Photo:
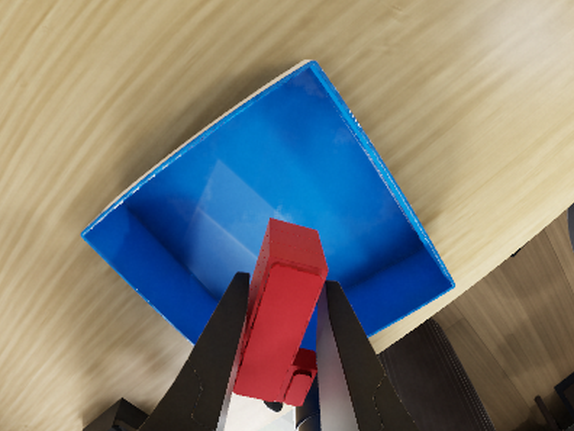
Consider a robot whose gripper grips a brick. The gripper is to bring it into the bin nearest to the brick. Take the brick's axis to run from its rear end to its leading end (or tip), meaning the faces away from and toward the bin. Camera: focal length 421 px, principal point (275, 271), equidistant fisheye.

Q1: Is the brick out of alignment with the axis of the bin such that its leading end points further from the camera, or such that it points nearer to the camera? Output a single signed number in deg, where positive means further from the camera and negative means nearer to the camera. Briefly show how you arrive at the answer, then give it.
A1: If it were straight, the brick would be seen about 32° from end-on
It's seen about 29° from end-on
Its rear end leans 32 - 29 = 3° nearer to the camera, so its leading end points further from the camera
Answer: 3
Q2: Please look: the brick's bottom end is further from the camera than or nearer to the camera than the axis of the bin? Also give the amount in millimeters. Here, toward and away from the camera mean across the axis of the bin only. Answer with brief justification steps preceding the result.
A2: Leading end at (273, 287), bin at (274, 260)
Gap along the axis ≈ 19.7 mm
Pushed straight in, it lands at (273, 259)
Its miss has a component of 0.9 px nearer to the camera
Scale that way ≈ 2.32 px/mm
Offset = 0.9 / 2.32 = 0.4 mm
Answer: 0.4 mm nearer
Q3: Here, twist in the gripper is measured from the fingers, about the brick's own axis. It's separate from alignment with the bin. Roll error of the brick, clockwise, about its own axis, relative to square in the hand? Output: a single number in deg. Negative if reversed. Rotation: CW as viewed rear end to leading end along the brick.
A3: 9
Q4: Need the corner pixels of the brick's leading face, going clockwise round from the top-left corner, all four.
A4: (269, 217), (317, 230), (276, 347), (234, 337)
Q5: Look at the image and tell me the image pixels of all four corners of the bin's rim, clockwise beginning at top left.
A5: (84, 235), (307, 55), (452, 285), (252, 397)
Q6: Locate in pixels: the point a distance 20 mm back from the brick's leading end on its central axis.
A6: (273, 320)
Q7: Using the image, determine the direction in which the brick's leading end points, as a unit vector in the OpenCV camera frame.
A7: [-0.01, -0.45, 0.89]
